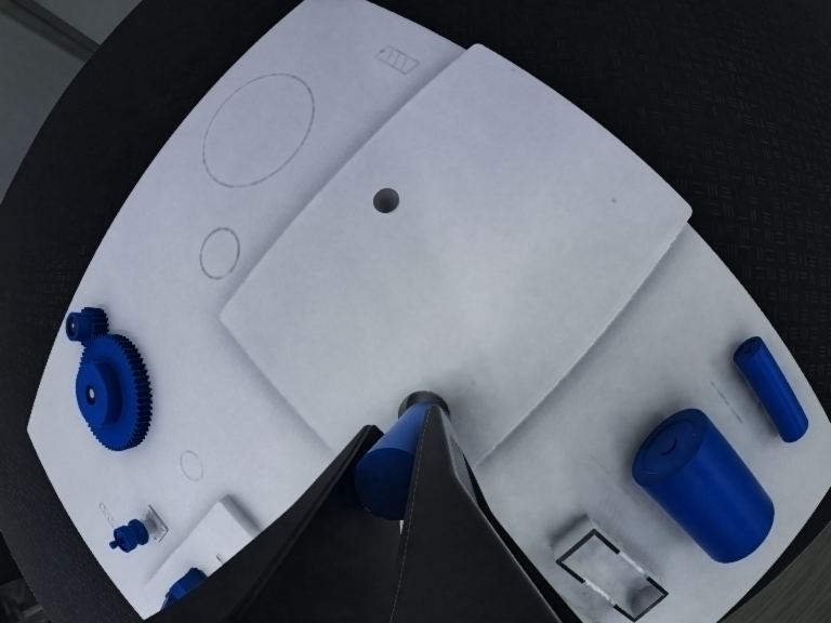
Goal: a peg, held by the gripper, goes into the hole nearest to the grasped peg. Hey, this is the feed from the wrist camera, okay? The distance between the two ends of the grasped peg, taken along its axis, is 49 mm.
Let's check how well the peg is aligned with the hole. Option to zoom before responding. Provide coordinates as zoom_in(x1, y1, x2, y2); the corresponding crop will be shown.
zoom_in(350, 350, 500, 500)
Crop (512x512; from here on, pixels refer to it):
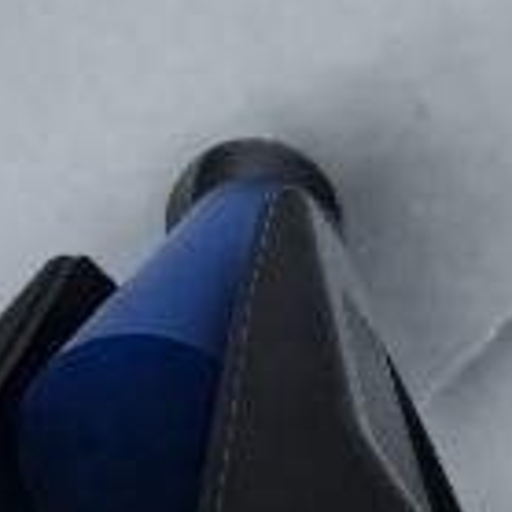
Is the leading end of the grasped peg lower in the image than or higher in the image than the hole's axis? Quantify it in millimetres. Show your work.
Leading end at (261, 259), hole at (252, 227)
Gap along the axis ≈ 2.4 mm
Pushed straight in, it lands at (265, 253)
Its miss has a component of 26.1 px down in the image
Scale that way ≈ 10.24 px/mm
Offset = 26.1 / 10.24 = 2.5 mm
Answer: Lower, 2.5 mm
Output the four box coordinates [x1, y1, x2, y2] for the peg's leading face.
[177, 175, 347, 340]
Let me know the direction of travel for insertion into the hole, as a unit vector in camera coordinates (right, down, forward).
[0.17, 0.06, 0.98]
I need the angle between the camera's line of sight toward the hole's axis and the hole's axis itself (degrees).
15 degrees
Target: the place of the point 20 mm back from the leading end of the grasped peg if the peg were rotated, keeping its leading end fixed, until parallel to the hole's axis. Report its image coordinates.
(226, 317)
